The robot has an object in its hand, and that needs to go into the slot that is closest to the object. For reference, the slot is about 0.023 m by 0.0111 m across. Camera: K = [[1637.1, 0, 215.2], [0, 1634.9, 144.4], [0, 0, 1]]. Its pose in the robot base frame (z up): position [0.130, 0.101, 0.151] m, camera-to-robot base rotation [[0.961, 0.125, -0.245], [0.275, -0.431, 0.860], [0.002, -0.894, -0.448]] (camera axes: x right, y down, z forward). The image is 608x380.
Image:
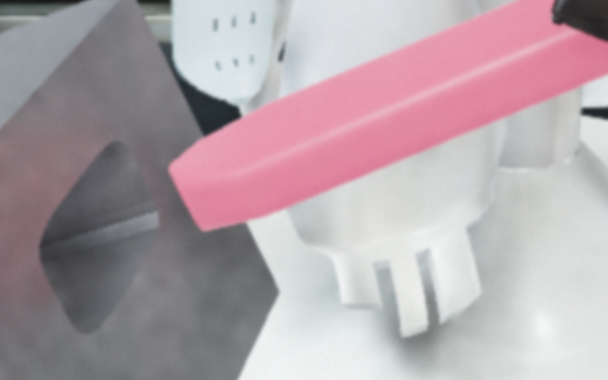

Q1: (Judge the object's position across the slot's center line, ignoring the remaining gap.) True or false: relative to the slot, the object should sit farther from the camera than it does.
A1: False
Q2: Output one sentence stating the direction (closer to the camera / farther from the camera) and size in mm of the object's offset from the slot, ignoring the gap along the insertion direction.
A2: The object is 11.1 mm farther from the camera.
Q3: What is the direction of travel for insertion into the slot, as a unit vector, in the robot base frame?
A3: [-0.90, 0.00, -0.44]
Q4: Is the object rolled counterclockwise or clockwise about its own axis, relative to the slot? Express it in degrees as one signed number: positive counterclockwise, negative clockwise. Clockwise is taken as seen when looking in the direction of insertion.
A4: 0
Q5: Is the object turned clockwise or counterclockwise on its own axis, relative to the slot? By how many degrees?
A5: 0 degrees
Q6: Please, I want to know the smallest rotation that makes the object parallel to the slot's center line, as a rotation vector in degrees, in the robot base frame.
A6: [1, 2, -2]
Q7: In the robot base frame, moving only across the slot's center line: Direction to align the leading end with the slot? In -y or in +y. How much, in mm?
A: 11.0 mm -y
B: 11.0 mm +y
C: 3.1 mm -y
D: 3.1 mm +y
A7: A
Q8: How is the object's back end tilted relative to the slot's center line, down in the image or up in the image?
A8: up
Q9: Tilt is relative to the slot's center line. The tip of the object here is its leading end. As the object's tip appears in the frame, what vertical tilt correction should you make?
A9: Tip tilted up
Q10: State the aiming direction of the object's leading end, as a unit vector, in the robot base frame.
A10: [-0.88, -0.04, -0.48]
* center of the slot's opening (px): (103, 234)
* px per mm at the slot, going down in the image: 11.0
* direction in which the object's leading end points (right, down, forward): [-0.86, 0.34, 0.39]
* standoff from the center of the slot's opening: 3.9 mm
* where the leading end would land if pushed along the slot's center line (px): (151, 199)
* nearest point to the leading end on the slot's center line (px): (139, 223)
